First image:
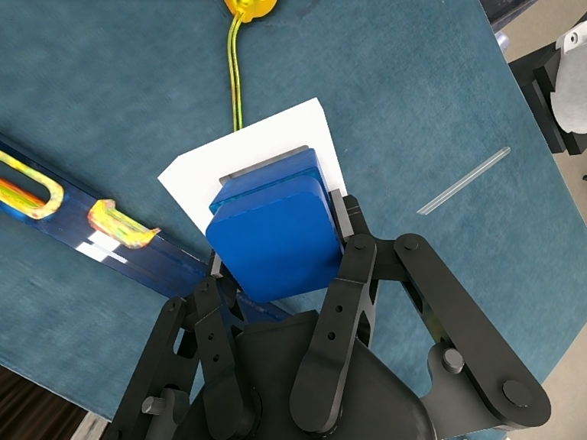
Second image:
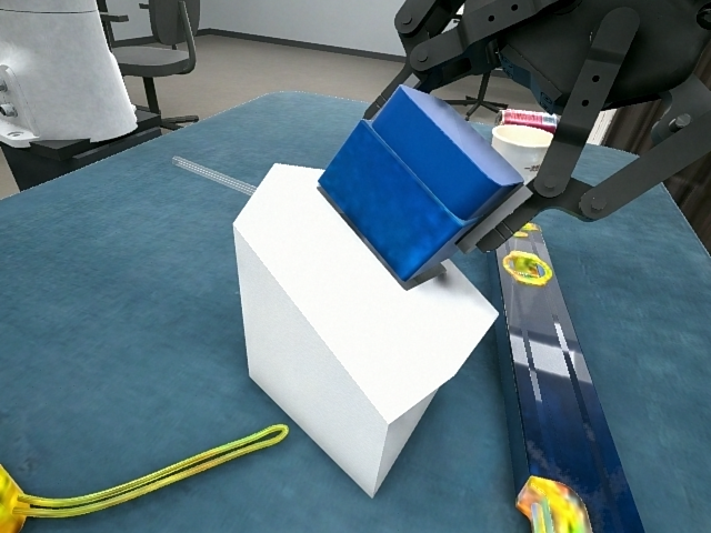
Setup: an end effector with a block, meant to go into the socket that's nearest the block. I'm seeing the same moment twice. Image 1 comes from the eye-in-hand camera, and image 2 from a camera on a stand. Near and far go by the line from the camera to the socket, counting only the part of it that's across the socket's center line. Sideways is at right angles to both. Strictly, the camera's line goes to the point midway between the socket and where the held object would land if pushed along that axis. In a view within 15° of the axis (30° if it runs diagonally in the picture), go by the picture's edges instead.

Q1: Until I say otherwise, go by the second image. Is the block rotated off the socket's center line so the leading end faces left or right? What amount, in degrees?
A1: 1 degree right

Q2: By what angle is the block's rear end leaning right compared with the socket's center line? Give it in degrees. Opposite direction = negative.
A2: -1

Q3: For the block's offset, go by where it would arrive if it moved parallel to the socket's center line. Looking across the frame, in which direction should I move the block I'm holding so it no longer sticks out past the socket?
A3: To the right.

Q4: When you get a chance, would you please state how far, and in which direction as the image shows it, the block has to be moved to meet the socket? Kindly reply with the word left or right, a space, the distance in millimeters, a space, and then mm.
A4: right 2.9 mm

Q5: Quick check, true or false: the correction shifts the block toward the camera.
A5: True

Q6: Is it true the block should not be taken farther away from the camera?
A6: Yes

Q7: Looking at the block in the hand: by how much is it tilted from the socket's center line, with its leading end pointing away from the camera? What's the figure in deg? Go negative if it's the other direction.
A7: 6

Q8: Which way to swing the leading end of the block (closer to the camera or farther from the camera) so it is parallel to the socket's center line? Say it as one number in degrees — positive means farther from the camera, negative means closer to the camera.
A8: -6

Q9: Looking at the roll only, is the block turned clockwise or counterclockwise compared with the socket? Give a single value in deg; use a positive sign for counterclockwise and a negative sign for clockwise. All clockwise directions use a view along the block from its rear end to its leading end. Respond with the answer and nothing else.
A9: 1
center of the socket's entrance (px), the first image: [280, 201]
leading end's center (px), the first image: [286, 205]
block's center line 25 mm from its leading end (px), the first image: [284, 224]
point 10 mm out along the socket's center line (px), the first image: [279, 209]
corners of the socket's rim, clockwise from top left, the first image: [217, 178], [307, 143], [334, 220], [259, 243]
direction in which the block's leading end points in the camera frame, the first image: [0.03, -0.53, 0.85]
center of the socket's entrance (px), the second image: [387, 232]
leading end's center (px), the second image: [390, 221]
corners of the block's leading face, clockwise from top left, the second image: [315, 179], [380, 176], [452, 256], [403, 282]
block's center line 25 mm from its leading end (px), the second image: [423, 185]
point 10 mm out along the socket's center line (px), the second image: [400, 218]
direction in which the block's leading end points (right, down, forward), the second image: [-0.57, 0.63, 0.53]
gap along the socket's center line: 4.3 mm
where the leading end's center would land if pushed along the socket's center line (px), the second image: [385, 227]
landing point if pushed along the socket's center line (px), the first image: [286, 202]
